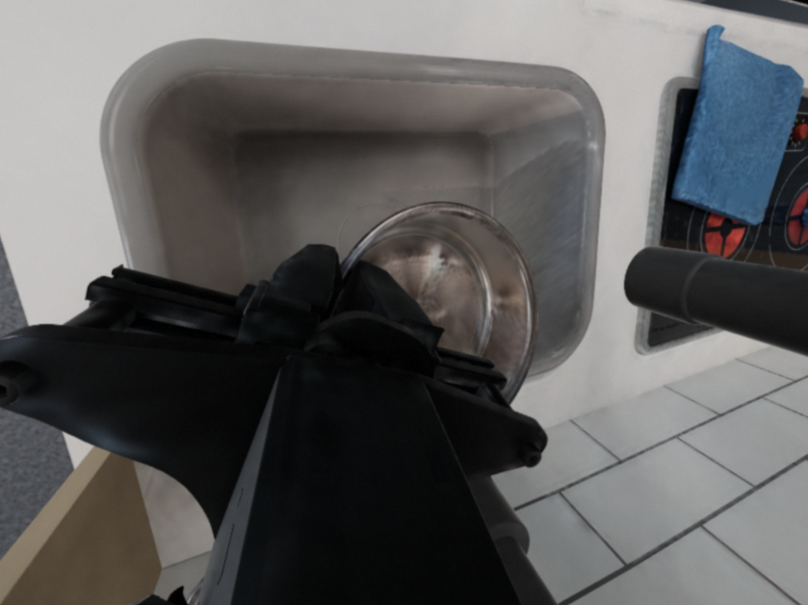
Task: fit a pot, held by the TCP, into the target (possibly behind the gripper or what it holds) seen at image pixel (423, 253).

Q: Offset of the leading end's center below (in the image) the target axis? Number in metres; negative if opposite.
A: 0.0270
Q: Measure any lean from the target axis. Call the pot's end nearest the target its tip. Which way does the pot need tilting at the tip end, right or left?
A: Right
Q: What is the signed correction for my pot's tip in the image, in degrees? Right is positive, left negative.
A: 5°
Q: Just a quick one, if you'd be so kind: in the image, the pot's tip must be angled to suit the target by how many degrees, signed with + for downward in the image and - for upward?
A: -9°
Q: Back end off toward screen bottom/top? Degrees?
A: Toward screen top, 9°
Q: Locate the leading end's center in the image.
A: [413, 312]
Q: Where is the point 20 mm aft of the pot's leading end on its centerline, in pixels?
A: [435, 321]
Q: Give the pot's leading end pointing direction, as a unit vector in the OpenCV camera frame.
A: [-0.40, -0.01, 0.92]
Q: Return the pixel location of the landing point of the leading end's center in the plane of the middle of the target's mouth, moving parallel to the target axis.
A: [406, 305]
